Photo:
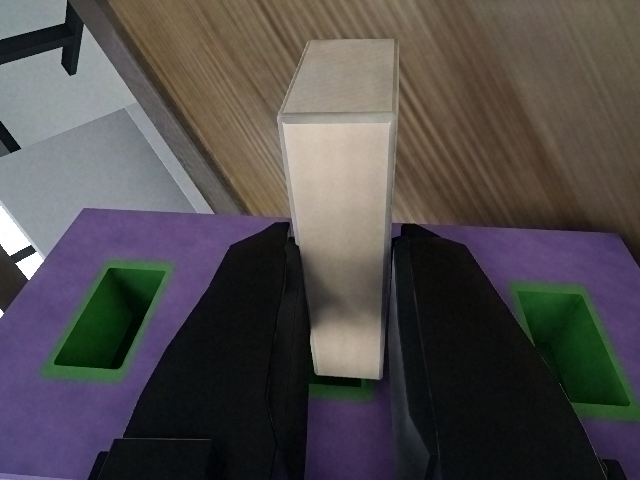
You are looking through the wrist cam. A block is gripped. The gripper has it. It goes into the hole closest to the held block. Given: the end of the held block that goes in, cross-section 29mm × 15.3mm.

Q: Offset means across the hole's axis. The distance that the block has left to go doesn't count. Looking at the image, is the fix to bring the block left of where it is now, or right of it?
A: The fix is to bring it left.
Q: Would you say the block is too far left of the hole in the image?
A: No
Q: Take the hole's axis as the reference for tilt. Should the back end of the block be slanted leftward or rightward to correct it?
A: It should be slanted rightward.
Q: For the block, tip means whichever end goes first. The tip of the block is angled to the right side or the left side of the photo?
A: It is angled to the right side.
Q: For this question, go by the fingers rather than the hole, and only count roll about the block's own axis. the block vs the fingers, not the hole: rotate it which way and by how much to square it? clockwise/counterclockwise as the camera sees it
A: counterclockwise, 5°
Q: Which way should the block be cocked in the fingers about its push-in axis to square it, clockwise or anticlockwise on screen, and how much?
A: anticlockwise, 5°
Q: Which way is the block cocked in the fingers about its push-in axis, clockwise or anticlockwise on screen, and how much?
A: clockwise, 5°
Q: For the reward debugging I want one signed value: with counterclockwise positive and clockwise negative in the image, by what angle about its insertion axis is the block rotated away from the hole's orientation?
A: -2°
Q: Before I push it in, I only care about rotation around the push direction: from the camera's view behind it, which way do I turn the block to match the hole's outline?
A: Counterclockwise
